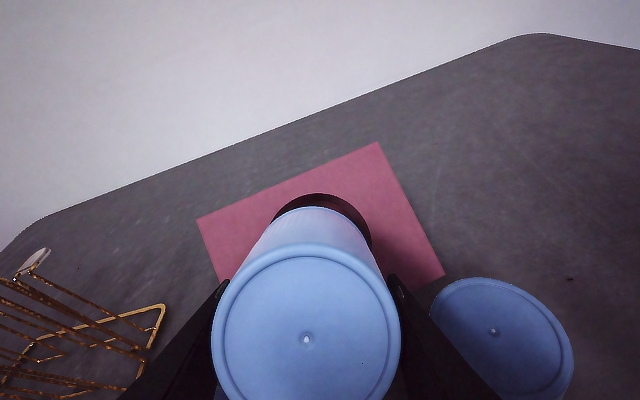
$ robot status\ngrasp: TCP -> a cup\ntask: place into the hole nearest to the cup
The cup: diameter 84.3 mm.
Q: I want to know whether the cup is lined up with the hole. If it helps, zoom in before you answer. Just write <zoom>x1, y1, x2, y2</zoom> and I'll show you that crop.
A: <zoom>160, 110, 440, 390</zoom>
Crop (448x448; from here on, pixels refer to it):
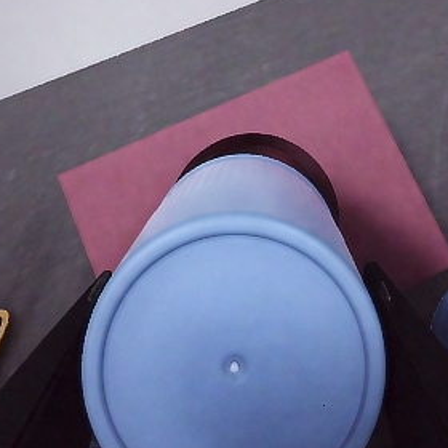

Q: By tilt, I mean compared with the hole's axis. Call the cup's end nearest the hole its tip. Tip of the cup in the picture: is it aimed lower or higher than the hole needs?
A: higher

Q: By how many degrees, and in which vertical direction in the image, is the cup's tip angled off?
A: 6° up

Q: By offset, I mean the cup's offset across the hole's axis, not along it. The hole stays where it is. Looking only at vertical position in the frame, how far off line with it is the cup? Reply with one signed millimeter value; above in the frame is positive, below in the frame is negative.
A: -13 mm

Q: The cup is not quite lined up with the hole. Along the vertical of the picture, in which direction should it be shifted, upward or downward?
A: Upward
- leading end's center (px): [243, 247]
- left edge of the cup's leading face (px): [150, 247]
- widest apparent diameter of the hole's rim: 175 px
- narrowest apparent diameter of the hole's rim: 171 px
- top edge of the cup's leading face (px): [244, 154]
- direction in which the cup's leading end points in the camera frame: [-0.01, 0.05, 1.00]

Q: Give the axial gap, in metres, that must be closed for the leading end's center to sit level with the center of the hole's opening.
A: Unclear from nearly end-on: probably 0.002 to 0.023 m. A side view would settle it.
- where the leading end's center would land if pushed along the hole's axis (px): [244, 243]
